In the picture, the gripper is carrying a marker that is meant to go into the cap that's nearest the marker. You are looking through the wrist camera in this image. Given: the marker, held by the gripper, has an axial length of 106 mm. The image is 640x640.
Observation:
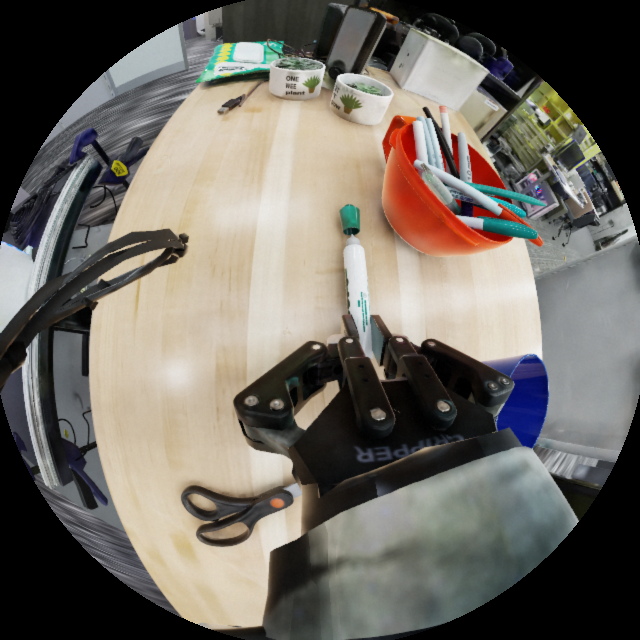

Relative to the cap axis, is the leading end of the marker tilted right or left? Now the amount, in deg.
0.3° left
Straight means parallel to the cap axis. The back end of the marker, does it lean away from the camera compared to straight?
No
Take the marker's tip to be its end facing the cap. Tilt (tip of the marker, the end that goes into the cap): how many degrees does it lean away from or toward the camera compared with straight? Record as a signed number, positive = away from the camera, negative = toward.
4.8°
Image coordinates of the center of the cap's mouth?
[351, 231]
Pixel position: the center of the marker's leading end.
[352, 234]
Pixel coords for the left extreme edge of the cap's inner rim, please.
[343, 232]
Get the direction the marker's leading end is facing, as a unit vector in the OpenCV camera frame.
[-0.02, -0.98, 0.22]
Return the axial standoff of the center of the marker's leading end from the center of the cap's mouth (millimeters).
4.2
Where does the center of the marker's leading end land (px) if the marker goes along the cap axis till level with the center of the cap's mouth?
[351, 230]
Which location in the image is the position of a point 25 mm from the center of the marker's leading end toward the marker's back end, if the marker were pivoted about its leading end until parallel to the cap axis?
[354, 260]
